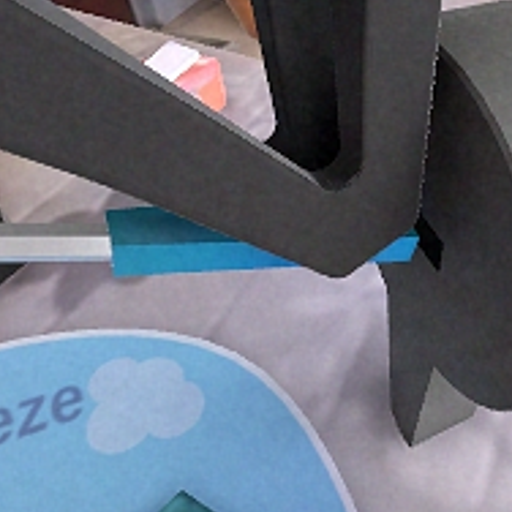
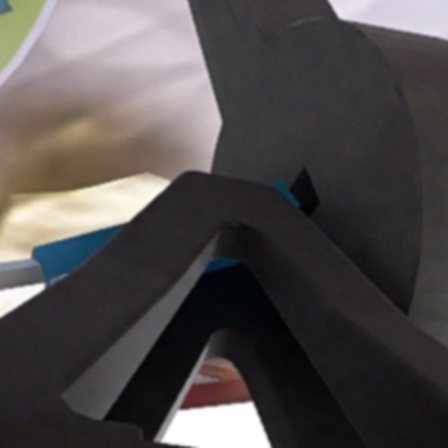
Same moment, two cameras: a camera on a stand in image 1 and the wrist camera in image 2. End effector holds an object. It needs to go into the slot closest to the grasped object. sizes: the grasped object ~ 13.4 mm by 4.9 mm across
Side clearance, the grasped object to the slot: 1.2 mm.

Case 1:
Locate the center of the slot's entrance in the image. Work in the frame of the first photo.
[416, 225]
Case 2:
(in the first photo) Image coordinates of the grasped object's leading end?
[396, 220]
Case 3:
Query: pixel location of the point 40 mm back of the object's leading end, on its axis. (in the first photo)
[104, 240]
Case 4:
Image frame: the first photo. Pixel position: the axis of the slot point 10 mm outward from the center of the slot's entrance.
[360, 245]
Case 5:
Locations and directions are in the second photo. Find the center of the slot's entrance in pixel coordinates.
[289, 216]
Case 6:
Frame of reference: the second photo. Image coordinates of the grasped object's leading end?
[277, 219]
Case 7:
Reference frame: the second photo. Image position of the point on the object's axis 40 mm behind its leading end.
[35, 276]
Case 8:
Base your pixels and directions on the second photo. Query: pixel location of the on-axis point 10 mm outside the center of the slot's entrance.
[232, 213]
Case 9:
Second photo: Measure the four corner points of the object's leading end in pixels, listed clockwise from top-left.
[288, 178], [306, 203], [266, 259], [250, 235]
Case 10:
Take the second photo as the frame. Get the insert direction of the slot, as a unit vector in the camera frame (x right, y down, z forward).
[0.87, 0.07, 0.49]
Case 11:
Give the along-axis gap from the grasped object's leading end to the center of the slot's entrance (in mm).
3.3 mm
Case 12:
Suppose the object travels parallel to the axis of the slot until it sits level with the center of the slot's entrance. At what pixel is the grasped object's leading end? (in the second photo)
[296, 220]
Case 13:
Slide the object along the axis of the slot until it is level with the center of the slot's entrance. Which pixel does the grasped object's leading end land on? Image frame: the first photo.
[414, 214]
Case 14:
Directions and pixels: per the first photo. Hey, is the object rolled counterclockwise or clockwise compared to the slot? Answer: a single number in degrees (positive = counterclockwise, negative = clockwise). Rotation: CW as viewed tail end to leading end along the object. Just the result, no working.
+1
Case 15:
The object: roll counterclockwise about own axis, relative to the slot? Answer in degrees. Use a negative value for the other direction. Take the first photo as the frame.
+1
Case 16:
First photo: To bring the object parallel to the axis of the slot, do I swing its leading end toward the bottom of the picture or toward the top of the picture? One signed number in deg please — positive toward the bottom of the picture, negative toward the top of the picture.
-13
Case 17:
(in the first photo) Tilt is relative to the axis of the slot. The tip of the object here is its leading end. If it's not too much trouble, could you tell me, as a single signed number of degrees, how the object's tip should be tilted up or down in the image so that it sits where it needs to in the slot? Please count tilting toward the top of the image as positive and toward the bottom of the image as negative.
+13°
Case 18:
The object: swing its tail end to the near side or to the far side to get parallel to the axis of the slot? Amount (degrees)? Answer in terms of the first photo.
Far side, 12 degrees
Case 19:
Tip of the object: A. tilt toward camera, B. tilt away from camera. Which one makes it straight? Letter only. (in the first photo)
A
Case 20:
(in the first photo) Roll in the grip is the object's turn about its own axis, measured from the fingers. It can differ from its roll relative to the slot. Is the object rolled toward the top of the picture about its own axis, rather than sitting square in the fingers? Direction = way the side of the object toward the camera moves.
No
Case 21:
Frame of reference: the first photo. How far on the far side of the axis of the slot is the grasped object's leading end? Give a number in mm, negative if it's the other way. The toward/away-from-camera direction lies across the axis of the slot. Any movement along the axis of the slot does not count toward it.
-0.6
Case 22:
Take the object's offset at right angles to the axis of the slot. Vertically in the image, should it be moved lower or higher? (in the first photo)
Lower
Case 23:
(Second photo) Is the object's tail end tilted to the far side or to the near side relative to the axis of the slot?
Near side
